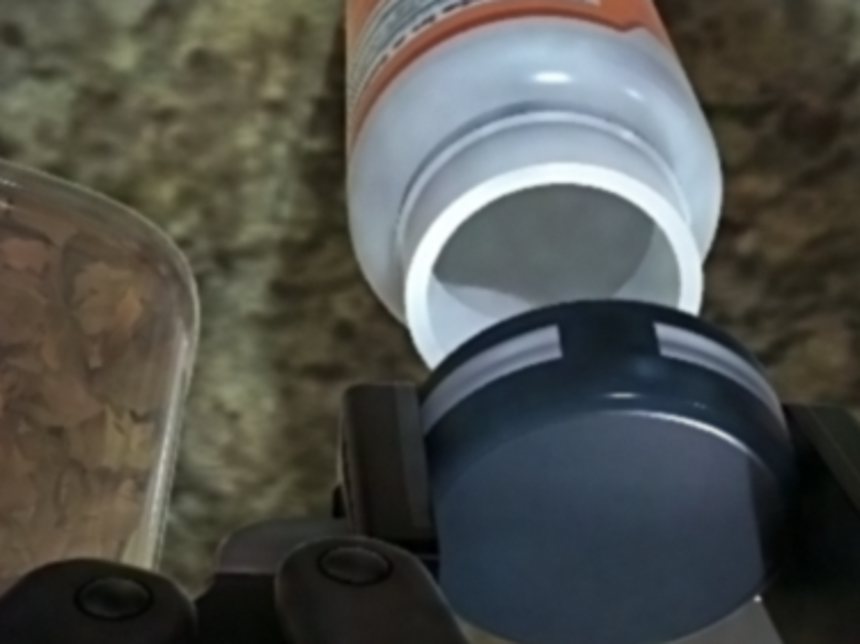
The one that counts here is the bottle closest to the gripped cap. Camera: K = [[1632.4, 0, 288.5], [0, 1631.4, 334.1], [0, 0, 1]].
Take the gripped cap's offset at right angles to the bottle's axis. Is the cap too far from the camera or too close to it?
Too close to the camera, by 3 mm.
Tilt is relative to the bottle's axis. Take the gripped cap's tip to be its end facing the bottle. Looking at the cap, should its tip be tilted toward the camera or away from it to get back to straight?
away
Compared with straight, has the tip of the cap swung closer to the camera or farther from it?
closer
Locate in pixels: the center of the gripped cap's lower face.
(588, 439)
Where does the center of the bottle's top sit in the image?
(552, 296)
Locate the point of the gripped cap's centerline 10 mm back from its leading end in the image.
(599, 509)
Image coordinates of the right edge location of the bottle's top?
(702, 264)
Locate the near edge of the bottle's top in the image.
(524, 166)
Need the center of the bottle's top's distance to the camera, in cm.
20.3 cm
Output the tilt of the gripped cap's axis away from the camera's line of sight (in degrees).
45°
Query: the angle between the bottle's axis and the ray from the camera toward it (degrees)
31°
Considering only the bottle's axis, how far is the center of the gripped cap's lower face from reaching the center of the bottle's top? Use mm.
34 mm
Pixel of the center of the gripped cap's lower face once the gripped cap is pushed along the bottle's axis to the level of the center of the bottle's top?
(552, 278)
